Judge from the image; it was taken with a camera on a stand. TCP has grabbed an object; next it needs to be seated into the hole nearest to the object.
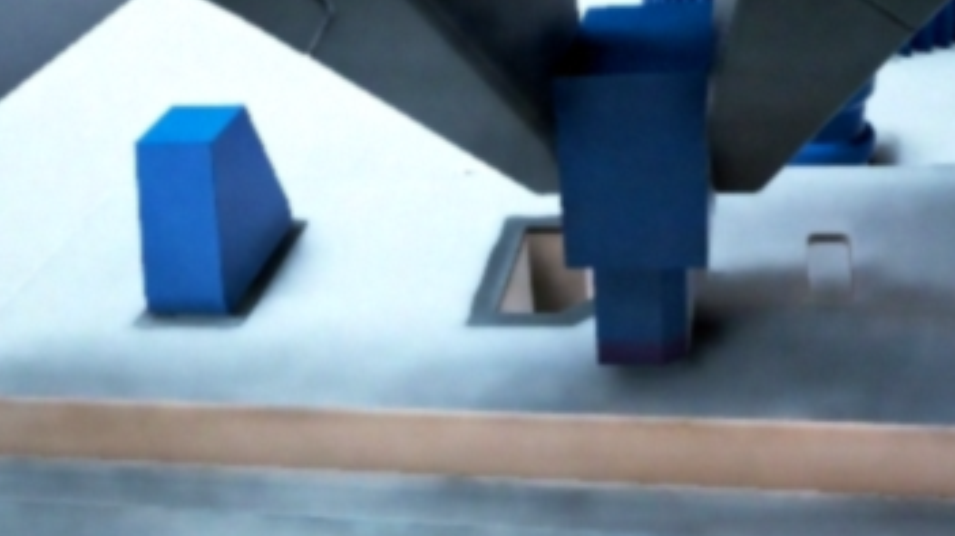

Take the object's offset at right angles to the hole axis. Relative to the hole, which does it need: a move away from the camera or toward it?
away

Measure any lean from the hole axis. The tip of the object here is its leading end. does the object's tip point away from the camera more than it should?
no

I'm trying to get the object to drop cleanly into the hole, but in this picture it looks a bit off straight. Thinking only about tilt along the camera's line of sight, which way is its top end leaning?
Away from the camera

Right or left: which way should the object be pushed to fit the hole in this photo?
It should be pushed to the left.

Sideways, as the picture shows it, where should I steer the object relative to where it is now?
Further left
